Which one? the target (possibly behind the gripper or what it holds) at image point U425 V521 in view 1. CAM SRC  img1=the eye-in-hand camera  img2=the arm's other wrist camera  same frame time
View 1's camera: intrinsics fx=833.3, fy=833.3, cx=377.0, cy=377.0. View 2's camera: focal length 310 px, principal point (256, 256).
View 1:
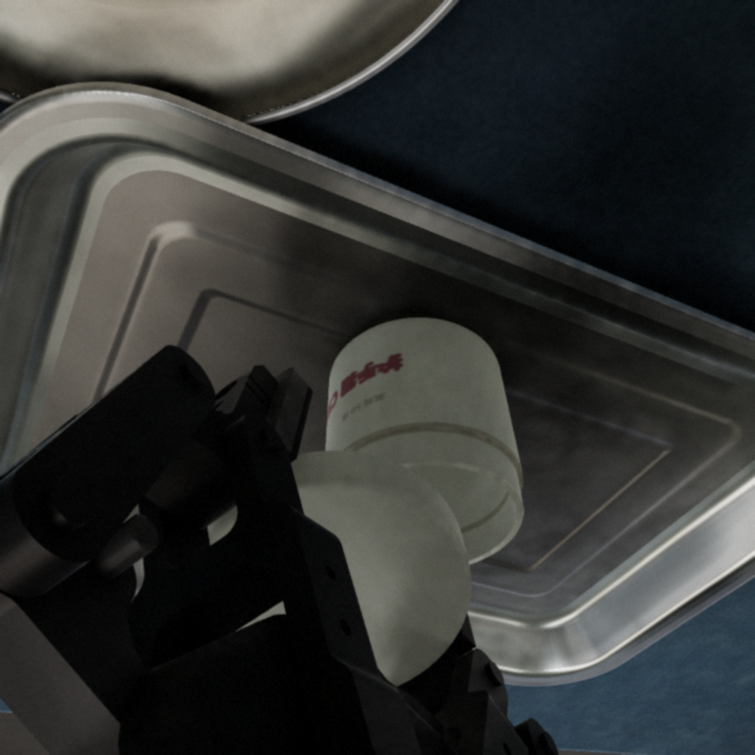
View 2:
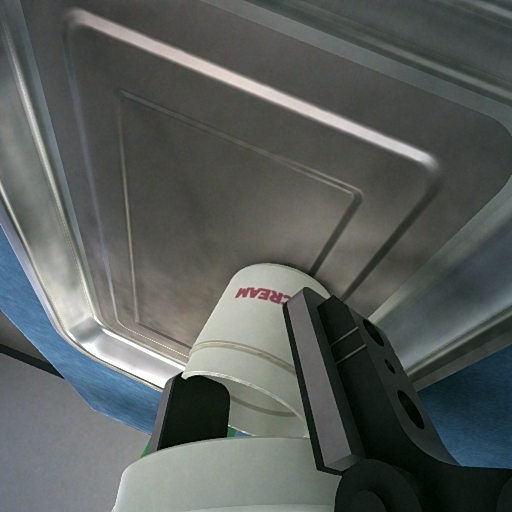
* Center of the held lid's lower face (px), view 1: (333, 564)
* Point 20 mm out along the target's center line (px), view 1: (432, 600)
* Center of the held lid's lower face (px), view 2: (250, 478)
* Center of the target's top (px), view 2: (241, 410)
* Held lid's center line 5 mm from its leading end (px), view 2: (250, 507)
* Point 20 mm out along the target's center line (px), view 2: (216, 482)
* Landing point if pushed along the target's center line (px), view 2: (276, 392)
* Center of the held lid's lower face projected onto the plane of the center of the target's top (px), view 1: (334, 485)
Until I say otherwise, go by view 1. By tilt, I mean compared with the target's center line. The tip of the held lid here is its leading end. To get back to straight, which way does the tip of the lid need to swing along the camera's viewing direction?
Toward the camera
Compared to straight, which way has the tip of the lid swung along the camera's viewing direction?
Away from the camera
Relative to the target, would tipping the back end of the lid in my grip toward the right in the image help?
No
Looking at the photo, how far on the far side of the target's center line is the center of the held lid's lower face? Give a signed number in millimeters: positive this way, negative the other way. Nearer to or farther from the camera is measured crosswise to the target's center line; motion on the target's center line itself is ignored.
-15.2
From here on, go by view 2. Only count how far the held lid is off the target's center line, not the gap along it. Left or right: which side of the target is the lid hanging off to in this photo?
right
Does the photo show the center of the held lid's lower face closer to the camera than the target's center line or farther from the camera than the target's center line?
Closer
